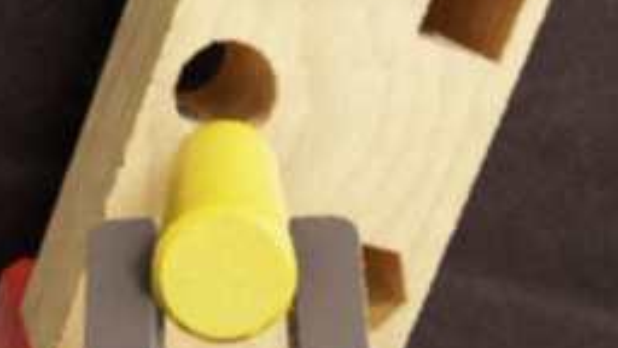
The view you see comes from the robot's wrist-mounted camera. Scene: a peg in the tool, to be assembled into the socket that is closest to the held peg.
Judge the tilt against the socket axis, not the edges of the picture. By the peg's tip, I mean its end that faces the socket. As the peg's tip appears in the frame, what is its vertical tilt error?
Tip tilted down
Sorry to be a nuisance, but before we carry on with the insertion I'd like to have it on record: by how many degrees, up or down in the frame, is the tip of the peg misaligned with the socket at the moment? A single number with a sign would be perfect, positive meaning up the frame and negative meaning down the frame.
-7°
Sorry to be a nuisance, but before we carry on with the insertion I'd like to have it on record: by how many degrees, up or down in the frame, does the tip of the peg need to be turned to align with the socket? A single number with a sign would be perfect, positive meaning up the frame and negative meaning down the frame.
+7°
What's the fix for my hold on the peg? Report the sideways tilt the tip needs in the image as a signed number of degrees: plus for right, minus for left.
-15°
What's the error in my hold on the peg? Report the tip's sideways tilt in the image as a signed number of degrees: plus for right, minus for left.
15°
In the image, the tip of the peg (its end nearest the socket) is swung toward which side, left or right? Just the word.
right
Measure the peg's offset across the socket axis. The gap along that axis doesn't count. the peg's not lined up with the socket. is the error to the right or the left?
to the left
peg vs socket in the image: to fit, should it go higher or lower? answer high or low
high
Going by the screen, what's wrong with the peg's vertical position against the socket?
It's low
